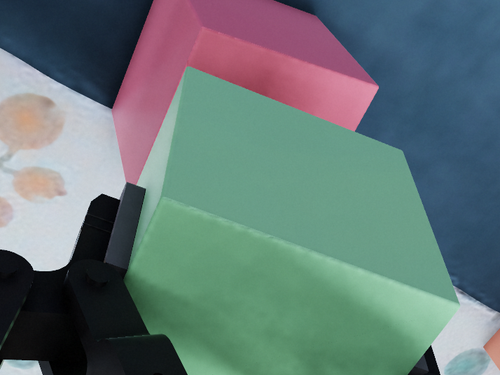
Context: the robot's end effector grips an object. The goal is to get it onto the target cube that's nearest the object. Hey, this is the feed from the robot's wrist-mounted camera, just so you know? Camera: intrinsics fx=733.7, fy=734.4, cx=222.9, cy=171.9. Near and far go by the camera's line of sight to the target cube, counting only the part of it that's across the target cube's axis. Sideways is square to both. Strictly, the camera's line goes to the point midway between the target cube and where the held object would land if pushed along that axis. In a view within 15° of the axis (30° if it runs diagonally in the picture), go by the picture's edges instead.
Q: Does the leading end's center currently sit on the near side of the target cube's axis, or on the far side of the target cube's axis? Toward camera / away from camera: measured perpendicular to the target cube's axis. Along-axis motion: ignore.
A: near side

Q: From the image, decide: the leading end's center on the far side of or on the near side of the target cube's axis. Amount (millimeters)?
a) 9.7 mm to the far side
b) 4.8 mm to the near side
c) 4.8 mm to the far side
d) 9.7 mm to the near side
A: b

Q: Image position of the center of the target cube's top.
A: [253, 144]

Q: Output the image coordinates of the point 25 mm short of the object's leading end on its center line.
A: [249, 249]

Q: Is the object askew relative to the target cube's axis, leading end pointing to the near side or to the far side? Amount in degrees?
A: 8° to the far side

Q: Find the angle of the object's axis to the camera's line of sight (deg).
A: 33

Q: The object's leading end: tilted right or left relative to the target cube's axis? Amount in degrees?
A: 13° right

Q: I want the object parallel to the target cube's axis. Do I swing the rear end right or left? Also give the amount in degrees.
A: 13° right

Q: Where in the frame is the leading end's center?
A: [249, 201]

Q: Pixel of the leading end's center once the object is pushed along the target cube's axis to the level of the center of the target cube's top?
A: [225, 145]

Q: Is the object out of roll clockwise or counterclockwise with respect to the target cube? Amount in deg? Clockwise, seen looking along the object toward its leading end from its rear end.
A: 1° counterclockwise
